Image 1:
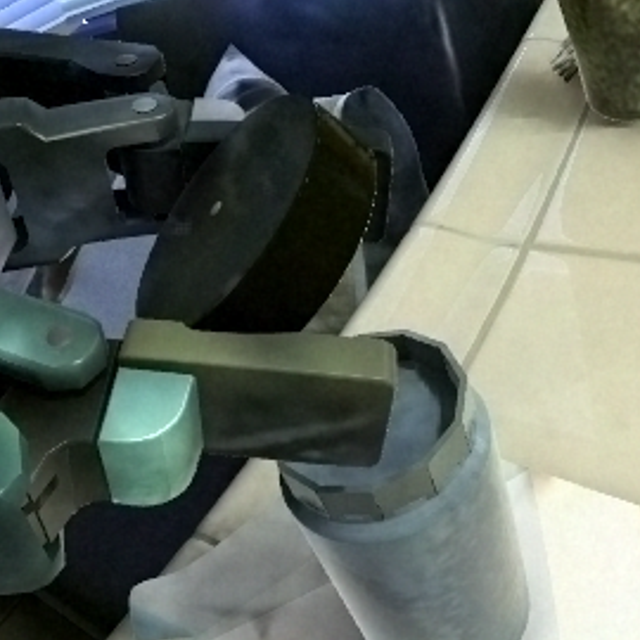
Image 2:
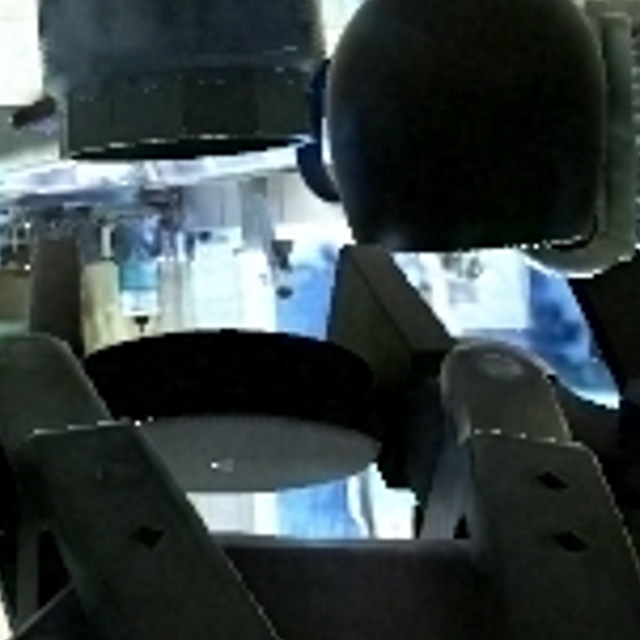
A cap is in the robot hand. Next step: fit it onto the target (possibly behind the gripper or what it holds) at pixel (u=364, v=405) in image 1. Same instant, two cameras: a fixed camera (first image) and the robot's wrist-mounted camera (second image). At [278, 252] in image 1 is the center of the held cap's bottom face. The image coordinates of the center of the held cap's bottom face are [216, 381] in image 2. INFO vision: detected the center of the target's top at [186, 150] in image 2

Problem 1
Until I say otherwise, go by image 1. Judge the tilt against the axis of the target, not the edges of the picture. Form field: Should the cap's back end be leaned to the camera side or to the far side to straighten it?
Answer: The back end should be leaned 5° to the camera side.
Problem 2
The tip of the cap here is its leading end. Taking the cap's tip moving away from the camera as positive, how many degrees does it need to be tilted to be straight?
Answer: 5°
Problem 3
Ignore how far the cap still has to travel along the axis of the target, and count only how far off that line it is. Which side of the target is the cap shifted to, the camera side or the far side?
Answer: The far side, 2.8 mm.
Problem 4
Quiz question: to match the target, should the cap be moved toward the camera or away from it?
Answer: Toward it
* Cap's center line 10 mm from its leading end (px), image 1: [228, 218]
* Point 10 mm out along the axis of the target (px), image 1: [347, 367]
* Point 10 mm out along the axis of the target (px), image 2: [190, 215]
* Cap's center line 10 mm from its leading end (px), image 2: [219, 447]
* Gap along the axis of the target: 35.0 mm
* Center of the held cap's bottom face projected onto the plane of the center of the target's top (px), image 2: [201, 147]
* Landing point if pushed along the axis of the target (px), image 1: [350, 400]
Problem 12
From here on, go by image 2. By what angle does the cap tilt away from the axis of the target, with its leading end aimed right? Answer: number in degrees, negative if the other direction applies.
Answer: 1
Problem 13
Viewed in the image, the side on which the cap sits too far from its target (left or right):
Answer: Right
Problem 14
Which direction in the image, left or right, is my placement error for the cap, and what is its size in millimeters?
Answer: Right, 2.3 mm
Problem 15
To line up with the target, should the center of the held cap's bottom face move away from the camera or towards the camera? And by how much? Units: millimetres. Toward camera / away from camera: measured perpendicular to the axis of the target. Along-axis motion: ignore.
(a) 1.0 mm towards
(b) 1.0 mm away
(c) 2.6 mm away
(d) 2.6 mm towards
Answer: c
